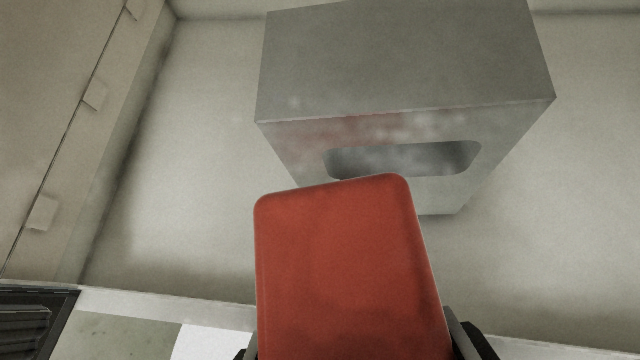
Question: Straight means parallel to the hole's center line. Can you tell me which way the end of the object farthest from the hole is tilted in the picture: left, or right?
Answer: Right
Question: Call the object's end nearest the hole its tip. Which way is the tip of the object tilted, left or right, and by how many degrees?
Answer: Left, 9 degrees
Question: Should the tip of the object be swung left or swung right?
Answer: It should be swung right.
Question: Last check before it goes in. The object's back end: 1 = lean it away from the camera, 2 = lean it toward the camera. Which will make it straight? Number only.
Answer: 1
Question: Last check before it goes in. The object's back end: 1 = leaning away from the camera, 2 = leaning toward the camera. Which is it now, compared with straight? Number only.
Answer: 2
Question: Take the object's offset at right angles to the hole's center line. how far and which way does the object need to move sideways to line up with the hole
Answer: 30 mm right
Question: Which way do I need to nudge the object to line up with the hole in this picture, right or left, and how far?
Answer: Right, 30 mm
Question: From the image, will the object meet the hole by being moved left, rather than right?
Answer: No
